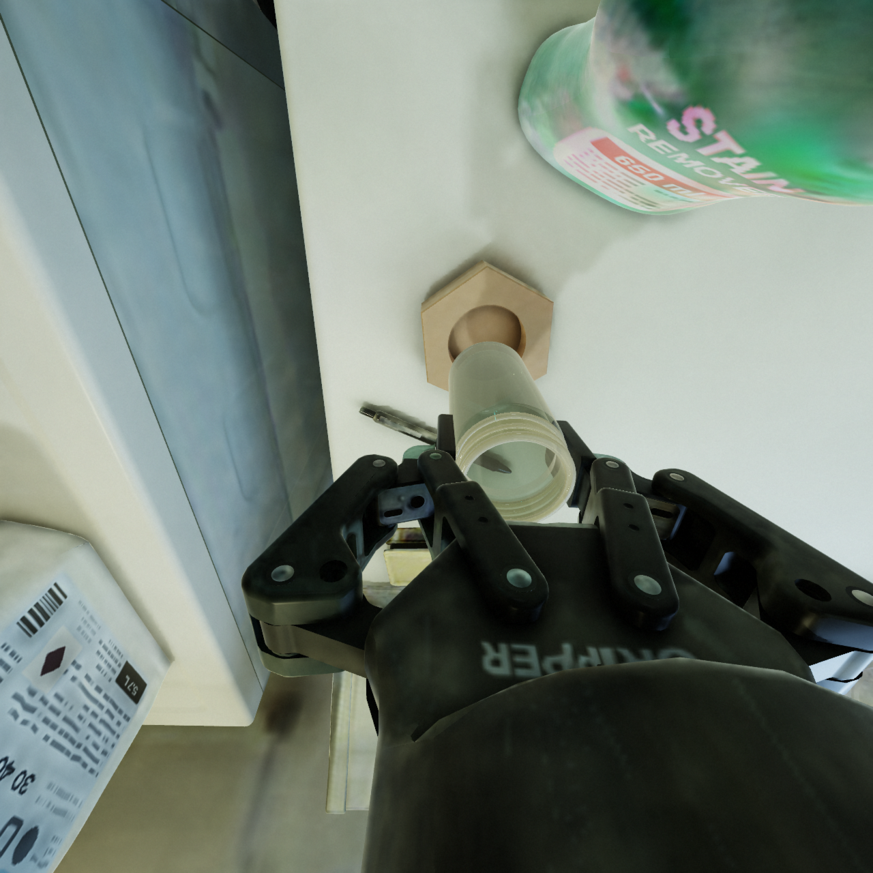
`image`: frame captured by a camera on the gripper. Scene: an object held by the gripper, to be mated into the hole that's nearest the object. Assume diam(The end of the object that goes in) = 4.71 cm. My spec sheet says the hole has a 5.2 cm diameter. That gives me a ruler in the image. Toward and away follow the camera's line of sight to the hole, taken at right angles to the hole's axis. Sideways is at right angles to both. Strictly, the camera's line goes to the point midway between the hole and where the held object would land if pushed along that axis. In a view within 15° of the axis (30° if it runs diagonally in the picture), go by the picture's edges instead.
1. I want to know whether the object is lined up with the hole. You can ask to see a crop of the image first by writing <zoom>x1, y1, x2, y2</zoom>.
<zoom>380, 250, 690, 560</zoom>
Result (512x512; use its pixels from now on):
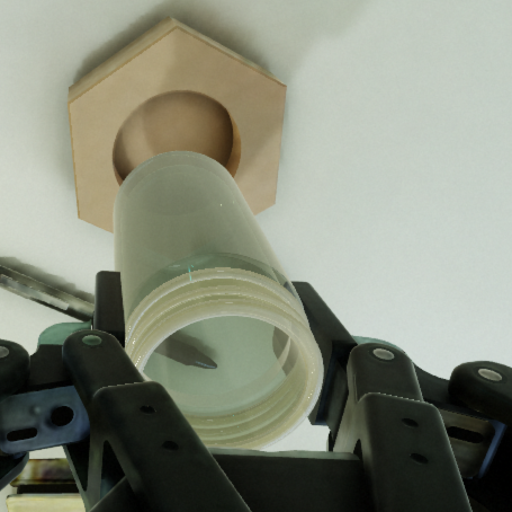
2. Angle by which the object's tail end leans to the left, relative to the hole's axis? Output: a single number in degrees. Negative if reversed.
+0.6
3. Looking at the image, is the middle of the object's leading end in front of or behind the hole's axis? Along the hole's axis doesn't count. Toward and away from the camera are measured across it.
behind
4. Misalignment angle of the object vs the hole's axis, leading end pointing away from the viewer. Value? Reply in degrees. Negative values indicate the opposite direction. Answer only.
+3.2
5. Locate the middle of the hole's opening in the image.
(176, 156)
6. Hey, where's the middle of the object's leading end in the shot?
(176, 211)
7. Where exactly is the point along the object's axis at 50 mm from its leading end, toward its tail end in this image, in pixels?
(192, 271)
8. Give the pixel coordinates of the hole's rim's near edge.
(156, 94)
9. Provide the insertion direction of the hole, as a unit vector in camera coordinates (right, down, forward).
[-0.01, -0.55, 0.84]
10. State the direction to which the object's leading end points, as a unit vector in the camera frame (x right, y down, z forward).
[0.02, -0.50, 0.86]
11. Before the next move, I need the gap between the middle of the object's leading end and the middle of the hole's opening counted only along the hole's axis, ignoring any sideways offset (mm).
29.3 mm
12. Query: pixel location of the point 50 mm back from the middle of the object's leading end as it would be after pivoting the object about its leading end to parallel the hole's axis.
(196, 278)
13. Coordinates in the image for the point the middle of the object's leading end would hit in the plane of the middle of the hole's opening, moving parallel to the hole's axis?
(167, 181)
